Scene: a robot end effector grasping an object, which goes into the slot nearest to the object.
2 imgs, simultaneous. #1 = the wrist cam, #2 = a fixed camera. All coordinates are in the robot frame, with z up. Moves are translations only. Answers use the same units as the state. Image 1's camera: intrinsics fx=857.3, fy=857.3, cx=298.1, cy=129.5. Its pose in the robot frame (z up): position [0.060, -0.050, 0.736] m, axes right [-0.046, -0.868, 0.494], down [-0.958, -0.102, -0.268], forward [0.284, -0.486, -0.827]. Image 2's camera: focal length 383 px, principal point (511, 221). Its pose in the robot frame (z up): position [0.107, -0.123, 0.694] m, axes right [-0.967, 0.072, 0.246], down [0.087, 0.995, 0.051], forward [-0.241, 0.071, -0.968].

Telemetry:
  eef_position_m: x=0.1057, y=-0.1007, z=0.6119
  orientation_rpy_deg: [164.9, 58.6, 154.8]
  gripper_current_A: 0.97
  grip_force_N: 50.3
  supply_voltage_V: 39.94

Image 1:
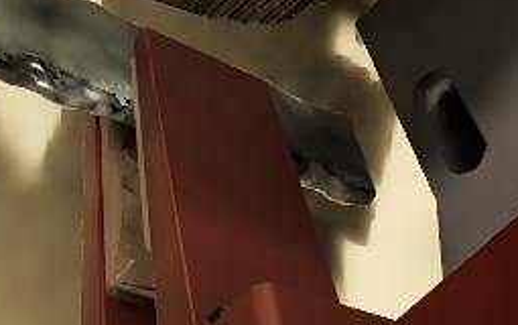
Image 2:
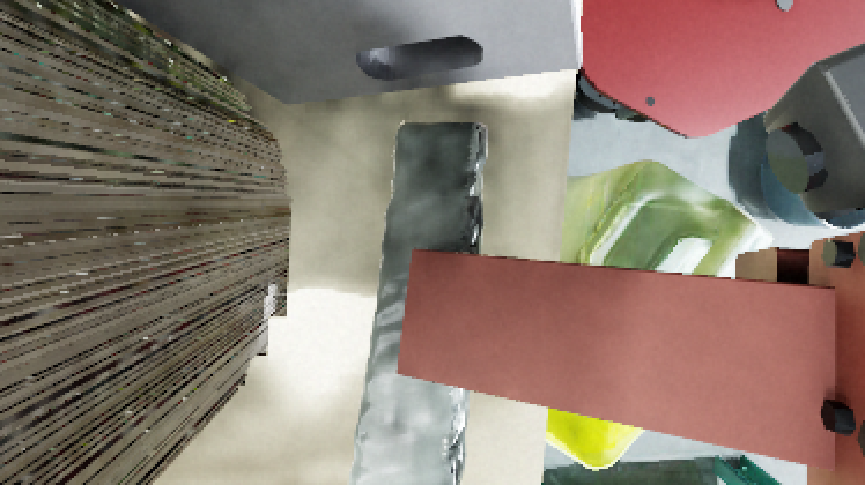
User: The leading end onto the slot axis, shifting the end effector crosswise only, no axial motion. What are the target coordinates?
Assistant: x=0.1108, y=-0.1057, z=0.6296
